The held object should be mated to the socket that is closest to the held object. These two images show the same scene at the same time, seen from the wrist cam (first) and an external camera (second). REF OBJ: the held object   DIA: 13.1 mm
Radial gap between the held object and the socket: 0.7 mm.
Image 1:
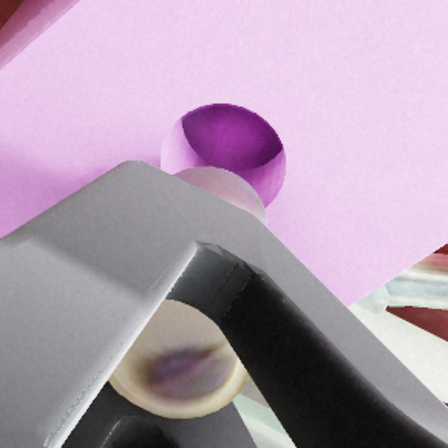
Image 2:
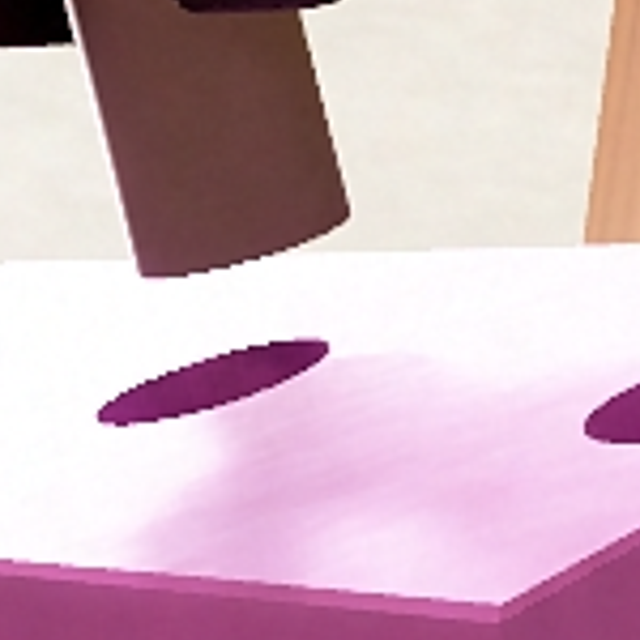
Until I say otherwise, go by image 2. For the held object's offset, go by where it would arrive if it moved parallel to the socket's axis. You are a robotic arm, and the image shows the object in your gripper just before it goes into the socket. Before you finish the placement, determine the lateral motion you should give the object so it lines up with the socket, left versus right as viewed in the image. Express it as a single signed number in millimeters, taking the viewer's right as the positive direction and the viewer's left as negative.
-4 mm
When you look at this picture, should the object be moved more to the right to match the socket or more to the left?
left
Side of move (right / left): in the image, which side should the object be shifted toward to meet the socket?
Left
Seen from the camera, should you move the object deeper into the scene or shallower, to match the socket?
Deeper
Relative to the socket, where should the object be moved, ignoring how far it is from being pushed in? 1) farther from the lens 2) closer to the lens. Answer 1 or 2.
1
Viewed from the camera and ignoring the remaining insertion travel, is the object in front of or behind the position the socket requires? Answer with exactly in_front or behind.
in_front
